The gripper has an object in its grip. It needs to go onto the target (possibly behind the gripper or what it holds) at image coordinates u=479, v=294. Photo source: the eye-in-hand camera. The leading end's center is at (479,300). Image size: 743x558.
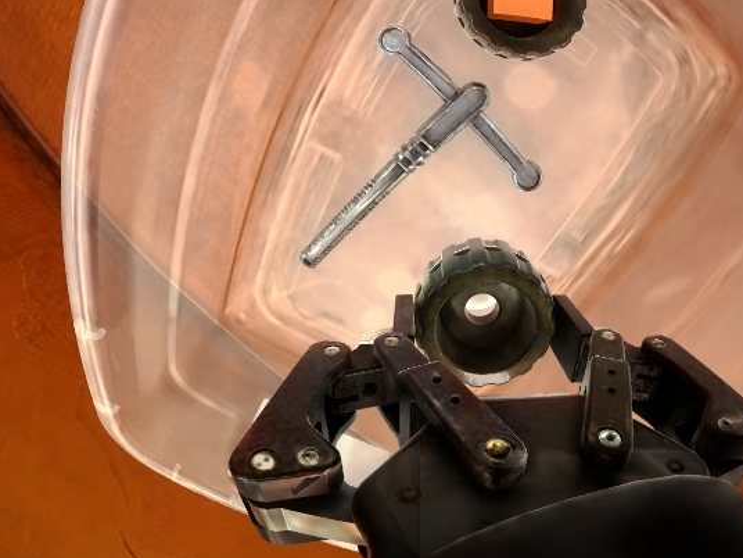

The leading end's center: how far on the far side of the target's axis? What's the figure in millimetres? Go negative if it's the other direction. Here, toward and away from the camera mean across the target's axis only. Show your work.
Leading end at (479,300), target at (479,294)
Gap along the axis ≈ 19.4 mm
Pushed straight on, it lands at (475,278)
Its miss has a component of 16.0 px toward the camera
Scale that way ≈ 1.64 px/mm
Offset = 16.0 / 1.64 = 9.8 mm
=> -9.8
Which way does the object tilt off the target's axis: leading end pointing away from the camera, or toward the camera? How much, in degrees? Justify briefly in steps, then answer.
Leading end at (479,300)
20 mm back along its center line: (484,319)
If it were straight, that would be at (484,327)
The difference has a component of 7.0 px toward the camera
At about 1.86 px/mm, that's 7.0 / 1.86 = 3.8 mm
Its back end leans asin(3.8 / 20) = 11° that way, so its leading end points away from the camera
=> Away, 11°
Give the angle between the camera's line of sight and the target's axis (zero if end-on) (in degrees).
34°
